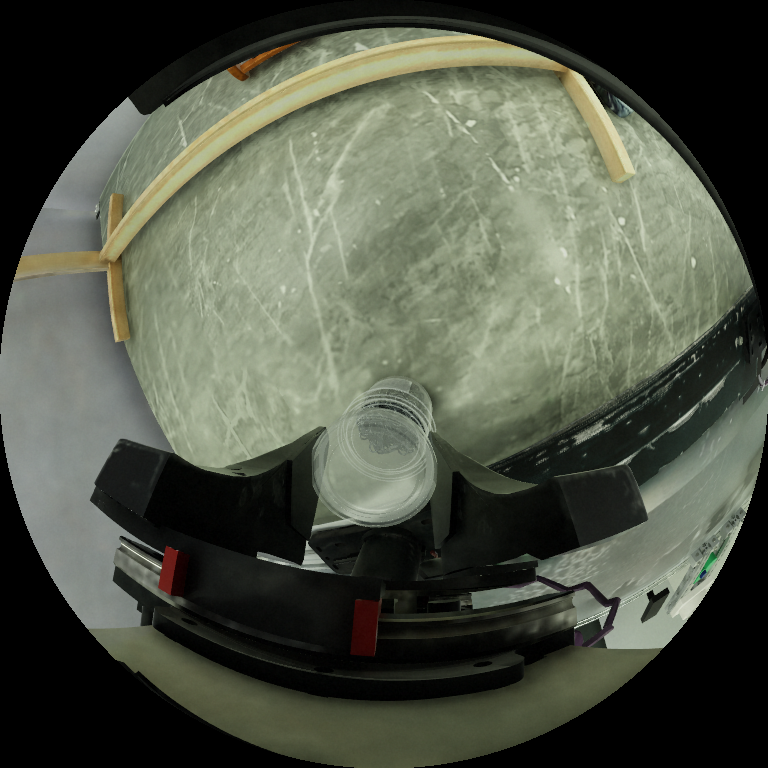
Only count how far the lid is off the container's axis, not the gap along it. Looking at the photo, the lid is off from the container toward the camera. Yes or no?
Yes

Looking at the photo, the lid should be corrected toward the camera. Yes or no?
No

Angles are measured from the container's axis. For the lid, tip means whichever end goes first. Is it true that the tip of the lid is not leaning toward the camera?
Yes

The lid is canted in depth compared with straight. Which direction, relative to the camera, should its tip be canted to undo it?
Toward the camera

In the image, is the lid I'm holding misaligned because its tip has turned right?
No

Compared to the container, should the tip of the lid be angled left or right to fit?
Right.
